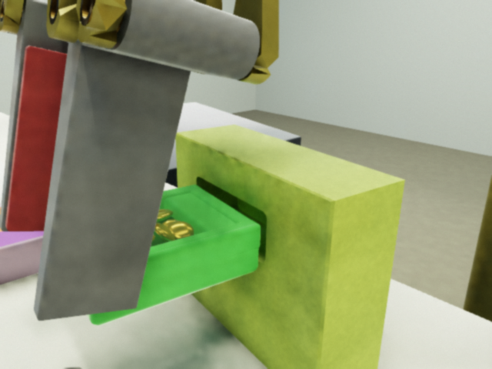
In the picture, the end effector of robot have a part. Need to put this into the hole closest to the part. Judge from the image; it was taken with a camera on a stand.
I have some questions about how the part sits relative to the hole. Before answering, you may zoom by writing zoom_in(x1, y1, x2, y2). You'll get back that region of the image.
zoom_in(110, 130, 280, 300)
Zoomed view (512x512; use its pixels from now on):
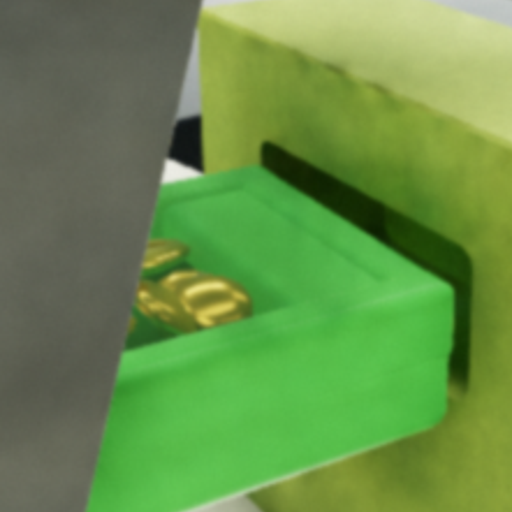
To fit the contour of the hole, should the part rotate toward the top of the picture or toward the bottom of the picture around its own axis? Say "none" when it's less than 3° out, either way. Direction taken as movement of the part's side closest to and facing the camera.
none
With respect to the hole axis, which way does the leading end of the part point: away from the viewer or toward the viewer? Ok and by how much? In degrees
toward, 1°
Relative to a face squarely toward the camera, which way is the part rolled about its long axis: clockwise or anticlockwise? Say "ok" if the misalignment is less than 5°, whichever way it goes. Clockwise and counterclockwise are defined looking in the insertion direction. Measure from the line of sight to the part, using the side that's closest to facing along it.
clockwise
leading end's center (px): [350, 281]
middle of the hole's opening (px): [355, 261]
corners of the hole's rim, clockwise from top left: [260, 136], [473, 252], [468, 409], [263, 268]
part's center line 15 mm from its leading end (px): [236, 311]
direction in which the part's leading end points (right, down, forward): [0.82, -0.18, 0.54]
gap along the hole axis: 0.1 cm
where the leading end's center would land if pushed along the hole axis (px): [356, 279]
